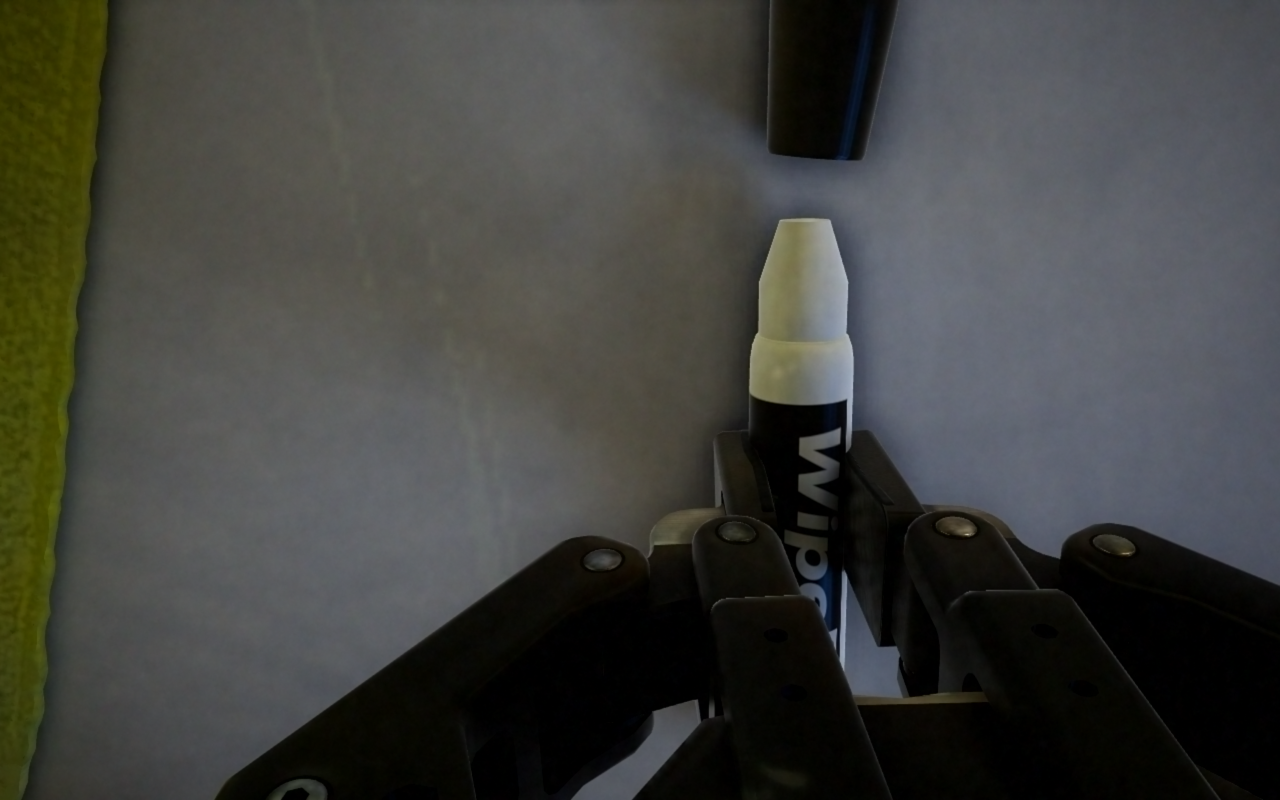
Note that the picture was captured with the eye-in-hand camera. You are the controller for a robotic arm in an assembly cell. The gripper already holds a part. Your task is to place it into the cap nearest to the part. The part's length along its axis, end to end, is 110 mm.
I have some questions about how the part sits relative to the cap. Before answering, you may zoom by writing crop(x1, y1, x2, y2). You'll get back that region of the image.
crop(510, 0, 970, 460)
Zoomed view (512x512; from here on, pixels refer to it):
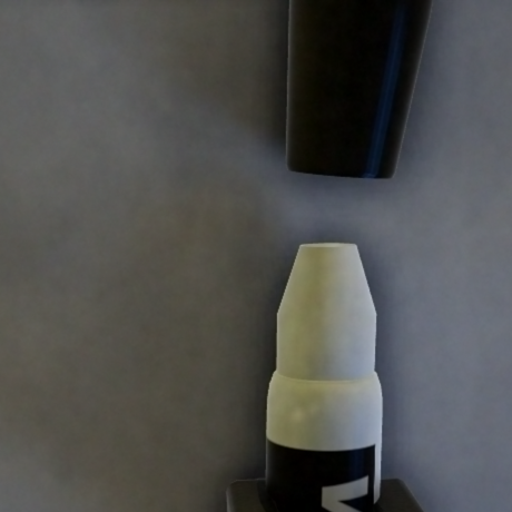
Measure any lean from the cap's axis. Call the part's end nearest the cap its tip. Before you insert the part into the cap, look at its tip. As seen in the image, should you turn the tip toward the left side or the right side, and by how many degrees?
The right side, 5 degrees
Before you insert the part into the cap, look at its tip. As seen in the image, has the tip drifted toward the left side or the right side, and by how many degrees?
The left side, 5 degrees
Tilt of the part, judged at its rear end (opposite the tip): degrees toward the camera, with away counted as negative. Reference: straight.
3°
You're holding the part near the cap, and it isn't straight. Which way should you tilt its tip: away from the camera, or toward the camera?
toward
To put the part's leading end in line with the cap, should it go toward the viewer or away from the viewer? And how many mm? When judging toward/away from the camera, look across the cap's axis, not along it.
Unclear from this view: somewhere between 8.0 mm toward and 4.0 mm away. I'd look again from closer, or from another side.
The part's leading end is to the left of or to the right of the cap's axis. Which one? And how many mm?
Left, 0.4 mm
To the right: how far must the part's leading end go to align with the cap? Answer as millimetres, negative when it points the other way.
+0.4
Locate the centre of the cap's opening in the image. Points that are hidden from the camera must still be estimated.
[339, 171]
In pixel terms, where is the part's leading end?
[328, 244]
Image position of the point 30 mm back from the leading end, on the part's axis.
[322, 444]
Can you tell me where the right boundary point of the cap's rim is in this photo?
[392, 175]
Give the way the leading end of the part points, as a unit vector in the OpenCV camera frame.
[-0.02, -0.97, -0.26]
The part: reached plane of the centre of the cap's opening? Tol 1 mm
No
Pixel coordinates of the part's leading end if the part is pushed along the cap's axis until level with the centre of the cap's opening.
[337, 171]
